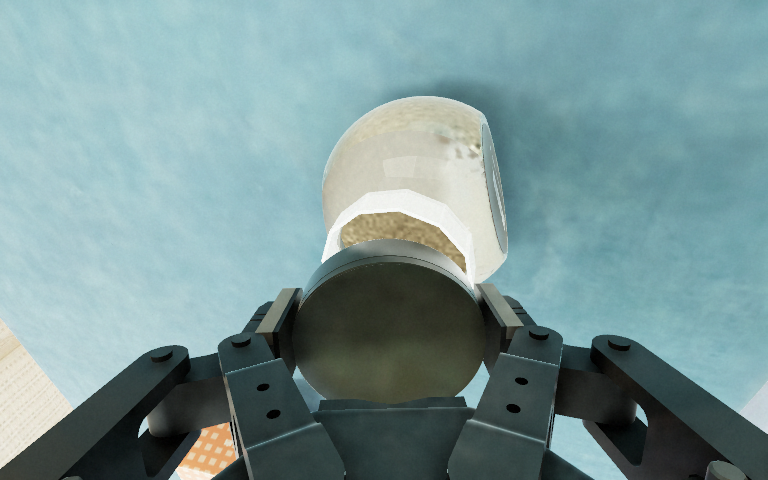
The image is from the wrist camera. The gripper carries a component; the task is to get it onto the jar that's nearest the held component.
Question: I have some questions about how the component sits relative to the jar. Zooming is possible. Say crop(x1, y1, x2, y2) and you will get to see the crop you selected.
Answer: crop(240, 160, 530, 450)
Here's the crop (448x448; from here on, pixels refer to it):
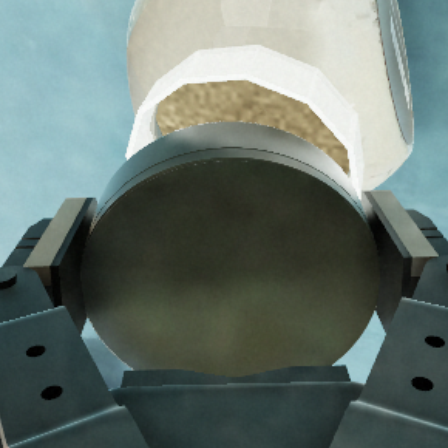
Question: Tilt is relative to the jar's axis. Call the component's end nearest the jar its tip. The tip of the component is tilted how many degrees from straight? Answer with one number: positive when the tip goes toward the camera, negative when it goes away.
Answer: -13°
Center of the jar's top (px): [239, 177]
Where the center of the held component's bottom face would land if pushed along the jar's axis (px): [239, 211]
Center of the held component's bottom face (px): [229, 243]
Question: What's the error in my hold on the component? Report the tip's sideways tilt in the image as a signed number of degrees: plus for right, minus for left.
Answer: -12°
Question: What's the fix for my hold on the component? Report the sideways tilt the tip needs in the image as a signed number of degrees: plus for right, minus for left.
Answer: 12°
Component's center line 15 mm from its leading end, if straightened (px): [213, 291]
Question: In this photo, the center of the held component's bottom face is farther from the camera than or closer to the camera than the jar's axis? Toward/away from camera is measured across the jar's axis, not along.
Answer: Farther
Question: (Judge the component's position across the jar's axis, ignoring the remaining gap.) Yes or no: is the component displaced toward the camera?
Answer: No
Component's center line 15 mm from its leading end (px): [230, 284]
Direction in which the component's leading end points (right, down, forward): [-0.01, -0.43, 0.90]
